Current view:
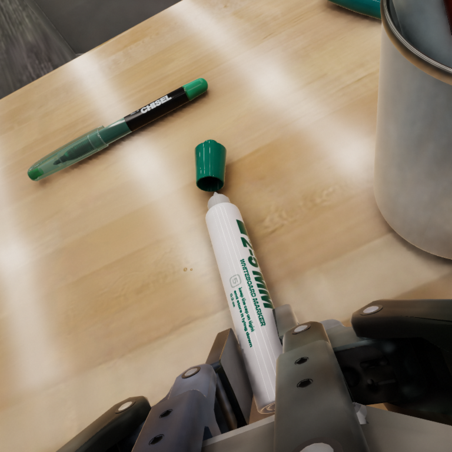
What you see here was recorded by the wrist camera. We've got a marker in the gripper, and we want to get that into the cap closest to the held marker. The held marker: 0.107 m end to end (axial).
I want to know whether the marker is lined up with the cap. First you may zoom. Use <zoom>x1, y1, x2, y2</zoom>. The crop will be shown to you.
<zoom>130, 160, 270, 300</zoom>
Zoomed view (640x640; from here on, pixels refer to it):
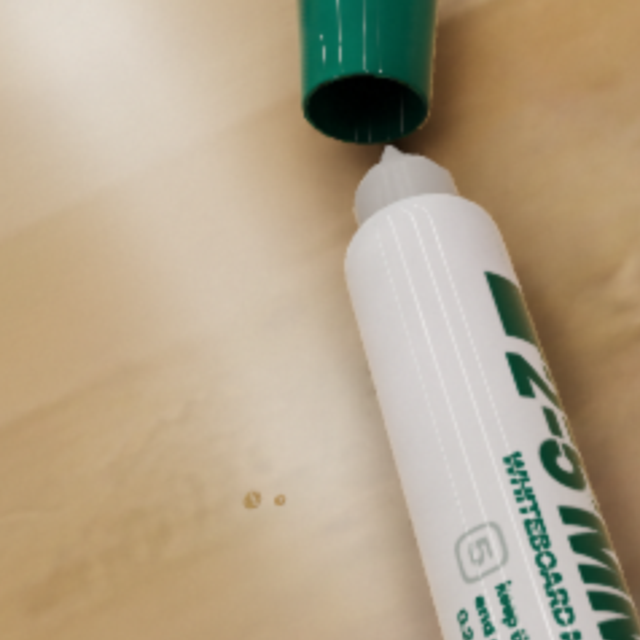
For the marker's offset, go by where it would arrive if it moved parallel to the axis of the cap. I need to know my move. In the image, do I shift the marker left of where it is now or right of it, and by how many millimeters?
Left of it, 3 mm
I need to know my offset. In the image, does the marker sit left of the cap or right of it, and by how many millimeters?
Right of it, 3 mm
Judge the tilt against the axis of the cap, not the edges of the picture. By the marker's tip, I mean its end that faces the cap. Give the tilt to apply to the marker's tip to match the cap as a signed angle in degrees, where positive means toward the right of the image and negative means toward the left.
+12.8°
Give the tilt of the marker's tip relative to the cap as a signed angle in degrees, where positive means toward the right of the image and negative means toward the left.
-12.8°
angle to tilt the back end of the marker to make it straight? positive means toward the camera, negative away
-12.1°
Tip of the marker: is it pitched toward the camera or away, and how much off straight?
Away, 12.1°
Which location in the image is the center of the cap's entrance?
(365, 110)
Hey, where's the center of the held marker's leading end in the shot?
(388, 148)
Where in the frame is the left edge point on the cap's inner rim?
(306, 109)
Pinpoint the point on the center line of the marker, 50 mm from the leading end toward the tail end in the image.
(502, 505)
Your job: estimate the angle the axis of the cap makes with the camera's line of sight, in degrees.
55.6°
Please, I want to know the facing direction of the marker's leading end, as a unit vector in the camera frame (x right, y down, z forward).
[-0.24, -0.75, 0.62]
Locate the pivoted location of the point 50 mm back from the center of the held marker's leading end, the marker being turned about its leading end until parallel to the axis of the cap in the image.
(387, 562)
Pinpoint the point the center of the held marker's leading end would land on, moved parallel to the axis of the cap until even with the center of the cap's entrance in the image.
(389, 111)
